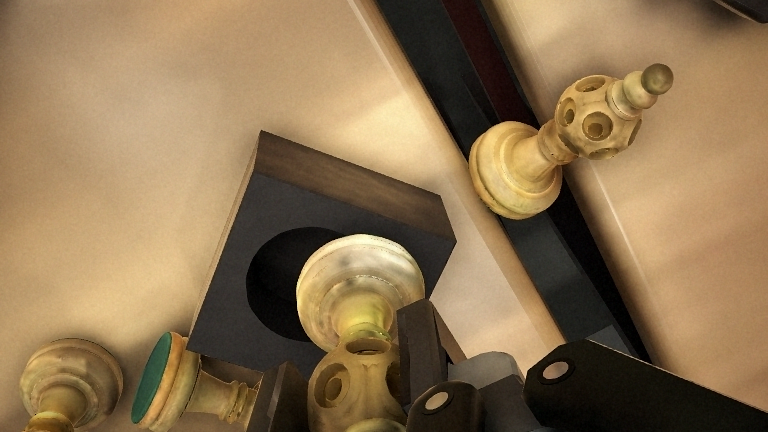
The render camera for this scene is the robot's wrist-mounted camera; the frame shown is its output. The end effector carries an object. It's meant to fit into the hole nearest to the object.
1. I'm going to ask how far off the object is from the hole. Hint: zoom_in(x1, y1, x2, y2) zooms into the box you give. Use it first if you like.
zoom_in(140, 22, 550, 432)
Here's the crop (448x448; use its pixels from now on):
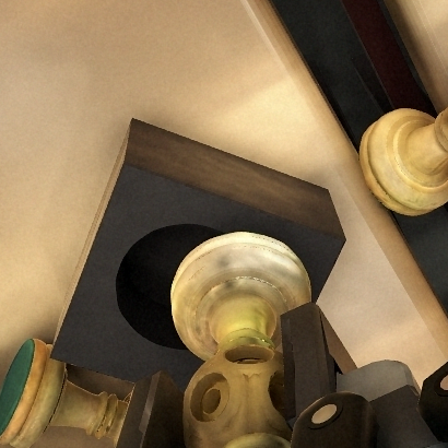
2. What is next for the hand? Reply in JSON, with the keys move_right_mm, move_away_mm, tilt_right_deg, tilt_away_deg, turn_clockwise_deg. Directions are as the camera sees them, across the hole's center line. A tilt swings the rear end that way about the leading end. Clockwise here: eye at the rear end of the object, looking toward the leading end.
{"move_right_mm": -12.3, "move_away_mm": 4.8, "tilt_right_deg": 1, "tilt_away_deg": -2, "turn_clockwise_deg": 0}
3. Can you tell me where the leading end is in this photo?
(241,292)
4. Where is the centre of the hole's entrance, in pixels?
(186,288)
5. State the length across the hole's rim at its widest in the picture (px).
142 px
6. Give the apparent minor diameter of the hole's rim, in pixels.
125 px
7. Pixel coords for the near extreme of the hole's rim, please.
(182,223)
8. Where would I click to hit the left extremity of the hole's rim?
(115,292)
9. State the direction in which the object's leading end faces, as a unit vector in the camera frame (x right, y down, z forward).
[-0.06, -0.42, 0.91]
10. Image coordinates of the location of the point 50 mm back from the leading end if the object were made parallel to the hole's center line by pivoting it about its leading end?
(256,429)
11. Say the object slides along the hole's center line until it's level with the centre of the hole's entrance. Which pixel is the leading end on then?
(238,267)
